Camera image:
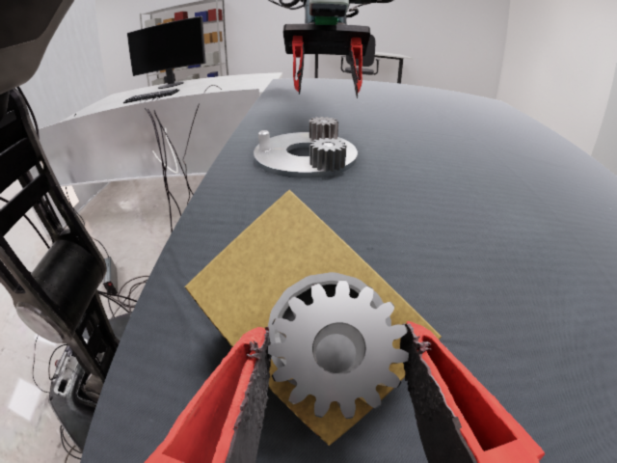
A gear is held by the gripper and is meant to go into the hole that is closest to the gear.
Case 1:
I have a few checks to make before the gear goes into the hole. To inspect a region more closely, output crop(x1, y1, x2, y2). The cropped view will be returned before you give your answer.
crop(230, 253, 440, 463)
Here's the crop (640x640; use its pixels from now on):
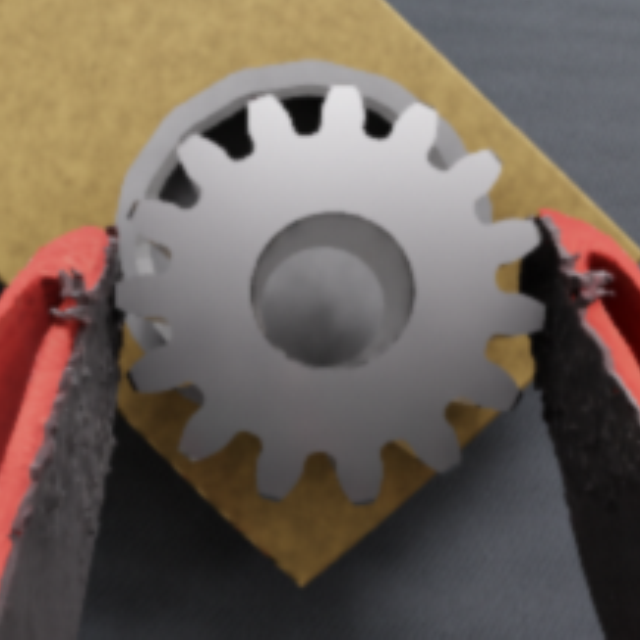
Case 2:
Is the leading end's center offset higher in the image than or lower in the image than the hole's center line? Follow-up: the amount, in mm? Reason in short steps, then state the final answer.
Leading end at (322, 306), hole at (303, 249)
Gap along the axis ≈ 7.7 mm
Pushed straight in, it lands at (321, 300)
Its miss has a component of 51.0 px down in the image
Scale that way ≈ 7.45 px/mm
Offset = 51.0 / 7.45 = 6.8 mm
=> Lower, 6.8 mm
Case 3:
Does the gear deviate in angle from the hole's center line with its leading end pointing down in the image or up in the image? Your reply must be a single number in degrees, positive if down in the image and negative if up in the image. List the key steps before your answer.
Leading end at (322, 306)
20 mm back along its center line: (330, 295)
If it were straight, that would be at (326, 328)
The difference has a component of 32.5 px up in the image
At about 9.59 px/mm, that's 32.5 / 9.59 = 3.4 mm
Its rear end leans asin(3.4 / 20) = 10° that way, so its leading end points down in the image
=> 10
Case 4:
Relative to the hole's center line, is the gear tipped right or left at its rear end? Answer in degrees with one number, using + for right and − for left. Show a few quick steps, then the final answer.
Leading end at (322, 306)
20 mm back along its center line: (330, 295)
If it were straight, that would be at (326, 328)
The difference has a component of 4.2 px right
At about 9.98 px/mm, that's 4.2 / 9.98 = 0.4 mm
Its rear end leans asin(0.4 / 20) = 1° that way, so its leading end points left
=> 1
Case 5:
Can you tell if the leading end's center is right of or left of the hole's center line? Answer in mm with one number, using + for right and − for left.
2.3
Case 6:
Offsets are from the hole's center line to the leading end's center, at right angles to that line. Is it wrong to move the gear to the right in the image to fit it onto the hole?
Yes
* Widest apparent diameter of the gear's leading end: 342 px
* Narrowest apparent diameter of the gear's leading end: 330 px
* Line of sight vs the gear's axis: 4 degrees
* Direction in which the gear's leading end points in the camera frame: [0.05, 0.45, 0.89]
